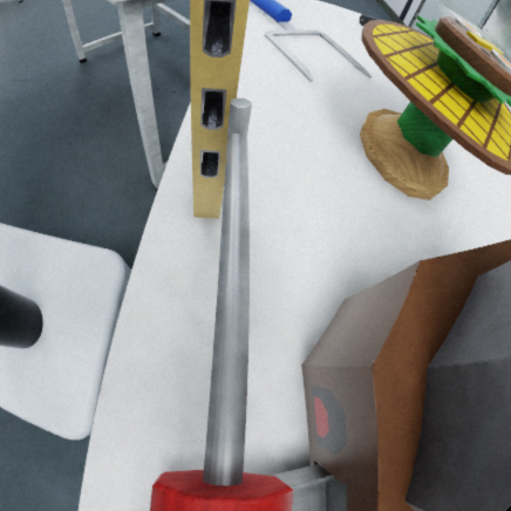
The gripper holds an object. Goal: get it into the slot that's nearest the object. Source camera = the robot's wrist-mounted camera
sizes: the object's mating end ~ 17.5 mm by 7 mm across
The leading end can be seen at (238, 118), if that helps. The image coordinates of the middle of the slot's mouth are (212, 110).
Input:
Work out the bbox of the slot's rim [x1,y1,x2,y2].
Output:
[202, 90, 224, 127]

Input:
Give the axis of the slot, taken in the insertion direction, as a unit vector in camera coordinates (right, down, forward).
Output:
[0.05, -0.89, 0.46]

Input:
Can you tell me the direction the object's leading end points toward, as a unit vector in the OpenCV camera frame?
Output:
[0.07, -0.77, 0.64]

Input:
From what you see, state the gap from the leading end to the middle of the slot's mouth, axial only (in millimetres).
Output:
5 mm

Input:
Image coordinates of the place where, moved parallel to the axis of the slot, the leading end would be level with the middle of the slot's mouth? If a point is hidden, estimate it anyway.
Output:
(238, 110)

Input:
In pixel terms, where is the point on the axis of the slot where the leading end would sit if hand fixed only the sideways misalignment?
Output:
(212, 119)

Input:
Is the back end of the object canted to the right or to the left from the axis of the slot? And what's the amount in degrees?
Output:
Left, 1.2 degrees

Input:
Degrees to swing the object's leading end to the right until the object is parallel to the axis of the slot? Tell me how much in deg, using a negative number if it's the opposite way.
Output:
-1.2

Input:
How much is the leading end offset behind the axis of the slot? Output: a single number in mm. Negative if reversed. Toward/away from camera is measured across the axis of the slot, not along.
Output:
-1

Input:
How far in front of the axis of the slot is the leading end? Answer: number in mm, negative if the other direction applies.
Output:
1

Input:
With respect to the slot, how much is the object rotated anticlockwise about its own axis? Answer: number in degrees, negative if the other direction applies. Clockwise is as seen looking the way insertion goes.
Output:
0.8

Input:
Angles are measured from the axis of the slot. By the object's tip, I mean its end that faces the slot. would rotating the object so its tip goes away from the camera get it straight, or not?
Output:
no

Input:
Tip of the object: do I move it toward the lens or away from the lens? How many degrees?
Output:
Toward the lens, 12.2°

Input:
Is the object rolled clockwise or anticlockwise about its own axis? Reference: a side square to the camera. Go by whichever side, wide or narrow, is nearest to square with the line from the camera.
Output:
Clockwise

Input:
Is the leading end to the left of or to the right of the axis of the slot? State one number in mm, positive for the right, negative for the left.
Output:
9

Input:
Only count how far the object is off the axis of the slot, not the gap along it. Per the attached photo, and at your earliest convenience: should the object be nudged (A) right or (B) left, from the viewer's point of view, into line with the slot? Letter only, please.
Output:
B
